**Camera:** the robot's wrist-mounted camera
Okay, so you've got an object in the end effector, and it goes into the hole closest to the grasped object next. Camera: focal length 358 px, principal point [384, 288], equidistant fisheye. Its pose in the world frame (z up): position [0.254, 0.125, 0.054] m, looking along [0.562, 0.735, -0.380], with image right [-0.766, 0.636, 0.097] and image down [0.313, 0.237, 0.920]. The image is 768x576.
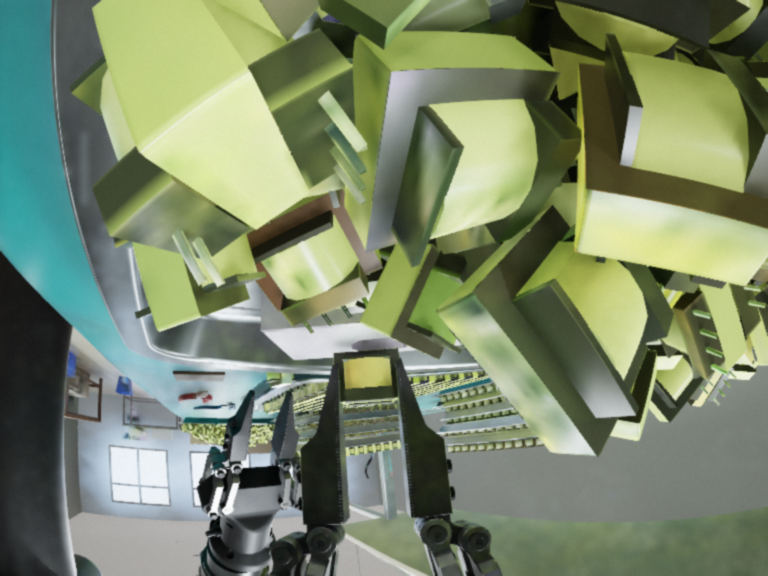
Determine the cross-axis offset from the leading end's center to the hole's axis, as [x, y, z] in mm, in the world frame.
[-1.9, 8.6, 0.0]
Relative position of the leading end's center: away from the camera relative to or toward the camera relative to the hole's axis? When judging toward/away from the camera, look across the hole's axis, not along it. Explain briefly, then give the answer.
Leading end at [366, 352], hole at [383, 344]
Gap along the axis ≈ 3.9 mm
Pushed straight in, it lands at [365, 342]
Its miss has a component of 3.2 px toward the camera
Scale that way ≈ 0.6 px/mm
Offset = 3.2 / 0.6 = 5.3 mm
Answer: Toward
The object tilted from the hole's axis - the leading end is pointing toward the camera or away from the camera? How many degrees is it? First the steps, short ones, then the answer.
If it were straight, the object would be seen about 78° from end-on
It's seen about 77° from end-on
Its tail end leans 78 - 77 = 1° toward the camera, so its leading end points away from the camera
Answer: 1° away
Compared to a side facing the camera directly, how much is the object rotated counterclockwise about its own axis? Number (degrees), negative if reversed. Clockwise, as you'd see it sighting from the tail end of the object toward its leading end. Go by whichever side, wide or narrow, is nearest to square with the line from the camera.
1
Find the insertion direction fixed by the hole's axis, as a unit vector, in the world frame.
[0.00, 0.00, -1.00]
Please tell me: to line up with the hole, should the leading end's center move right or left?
Right
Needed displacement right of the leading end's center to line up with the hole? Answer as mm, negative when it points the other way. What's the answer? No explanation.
7.0
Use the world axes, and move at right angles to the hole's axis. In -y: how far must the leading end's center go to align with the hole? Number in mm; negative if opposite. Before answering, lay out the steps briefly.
Move right ≈ 7.0 mm, along [-0.77, 0.64, 0.00]
Move away from the camera ≈ 5.3 mm, along [0.64, 0.77, 0.00]
y: 7.0 × 0.64 + 5.3 × 0.77 = 8.6 mm
Answer: -8.6
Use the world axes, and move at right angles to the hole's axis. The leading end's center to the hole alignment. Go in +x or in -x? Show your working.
Move right ≈ 7.0 mm, along [-0.77, 0.64, 0.00]
Move away from the camera ≈ 5.3 mm, along [0.64, 0.77, 0.00]
x: 7.0 × -0.77 + 5.3 × 0.64 = -2.0 mm
Answer: -x
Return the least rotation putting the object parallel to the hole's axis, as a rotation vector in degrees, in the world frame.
[-1, 0, 0]
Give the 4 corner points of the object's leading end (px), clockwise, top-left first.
[333, 352], [398, 347], [397, 352], [335, 357]
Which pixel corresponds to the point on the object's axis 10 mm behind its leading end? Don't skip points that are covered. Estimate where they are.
[368, 378]
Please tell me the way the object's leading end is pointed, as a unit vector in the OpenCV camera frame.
[-0.09, -0.91, 0.40]
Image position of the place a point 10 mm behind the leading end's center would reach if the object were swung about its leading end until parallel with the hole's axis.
[368, 378]
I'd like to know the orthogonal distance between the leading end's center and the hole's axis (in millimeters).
8.8
